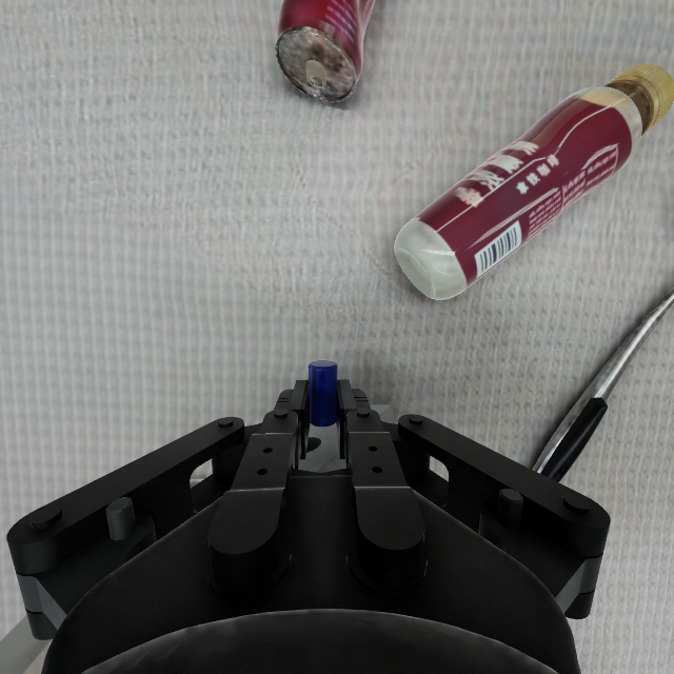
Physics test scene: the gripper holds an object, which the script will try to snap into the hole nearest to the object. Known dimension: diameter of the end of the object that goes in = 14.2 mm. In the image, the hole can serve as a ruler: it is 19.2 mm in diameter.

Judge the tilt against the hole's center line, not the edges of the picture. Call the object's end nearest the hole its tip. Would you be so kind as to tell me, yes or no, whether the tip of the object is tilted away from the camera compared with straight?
Yes

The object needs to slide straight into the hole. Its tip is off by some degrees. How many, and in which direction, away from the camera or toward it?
8 degrees, away from the camera.

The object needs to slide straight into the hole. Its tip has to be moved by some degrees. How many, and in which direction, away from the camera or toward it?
8 degrees, toward the camera.

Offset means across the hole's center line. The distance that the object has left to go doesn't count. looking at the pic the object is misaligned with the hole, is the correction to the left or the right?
to the left

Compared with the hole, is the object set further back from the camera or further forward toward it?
Further forward

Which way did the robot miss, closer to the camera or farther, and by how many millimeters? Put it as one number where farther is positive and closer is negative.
-7 mm

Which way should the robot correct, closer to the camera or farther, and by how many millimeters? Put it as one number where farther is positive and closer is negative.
+7 mm

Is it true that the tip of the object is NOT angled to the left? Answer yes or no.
no

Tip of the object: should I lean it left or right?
Right.
